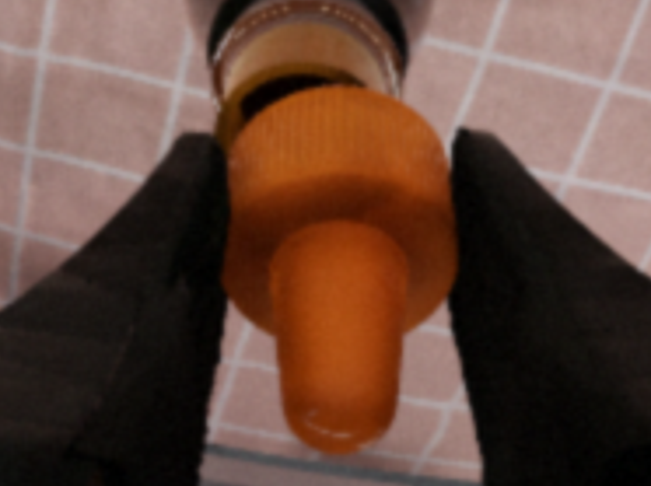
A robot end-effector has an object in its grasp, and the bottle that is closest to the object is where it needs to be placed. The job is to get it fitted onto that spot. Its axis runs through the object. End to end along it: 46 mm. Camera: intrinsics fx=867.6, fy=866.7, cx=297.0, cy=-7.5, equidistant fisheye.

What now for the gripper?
Swing the object's back end 2.7° closer to the camera, pivoting on its leading end. Move the object 5 mm left and 4 mm closer to the camera. Then slide it straight on.
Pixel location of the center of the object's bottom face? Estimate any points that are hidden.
(337, 181)
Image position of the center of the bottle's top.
(302, 142)
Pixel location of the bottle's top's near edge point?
(302, 60)
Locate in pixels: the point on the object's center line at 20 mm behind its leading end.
(340, 274)
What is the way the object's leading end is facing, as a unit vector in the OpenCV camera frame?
[0.02, -0.38, 0.92]
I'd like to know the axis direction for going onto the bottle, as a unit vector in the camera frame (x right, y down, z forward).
[0.03, -0.34, 0.94]
